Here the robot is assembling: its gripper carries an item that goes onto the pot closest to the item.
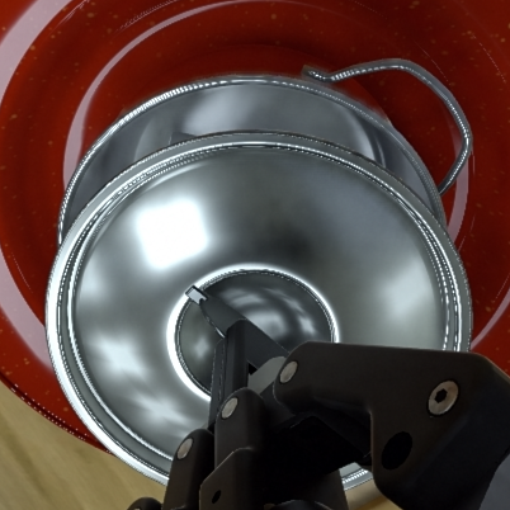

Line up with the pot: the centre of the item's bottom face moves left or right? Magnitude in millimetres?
left, 2.1 mm
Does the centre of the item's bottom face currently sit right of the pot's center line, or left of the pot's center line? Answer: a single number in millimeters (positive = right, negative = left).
2.1
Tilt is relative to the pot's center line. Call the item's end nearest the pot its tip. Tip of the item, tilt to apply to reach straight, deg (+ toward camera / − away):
6°
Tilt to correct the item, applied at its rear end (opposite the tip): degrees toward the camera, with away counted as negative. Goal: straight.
-6°
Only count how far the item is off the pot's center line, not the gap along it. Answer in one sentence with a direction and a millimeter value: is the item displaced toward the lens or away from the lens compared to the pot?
It is displaced 10.5 mm away from the lens.
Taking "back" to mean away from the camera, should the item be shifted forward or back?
forward
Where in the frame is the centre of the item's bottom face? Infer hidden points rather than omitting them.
[255, 324]
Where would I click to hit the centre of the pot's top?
[249, 263]
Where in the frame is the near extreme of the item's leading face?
[258, 141]
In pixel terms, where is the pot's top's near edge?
[252, 75]
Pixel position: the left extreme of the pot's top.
[55, 258]
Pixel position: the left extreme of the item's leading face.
[65, 318]
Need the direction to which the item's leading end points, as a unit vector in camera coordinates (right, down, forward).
[0.05, -0.31, 0.95]
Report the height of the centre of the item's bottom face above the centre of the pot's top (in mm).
16.5 mm
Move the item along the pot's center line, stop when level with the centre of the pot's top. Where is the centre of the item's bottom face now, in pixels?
[255, 292]
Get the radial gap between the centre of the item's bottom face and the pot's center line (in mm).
10.7 mm
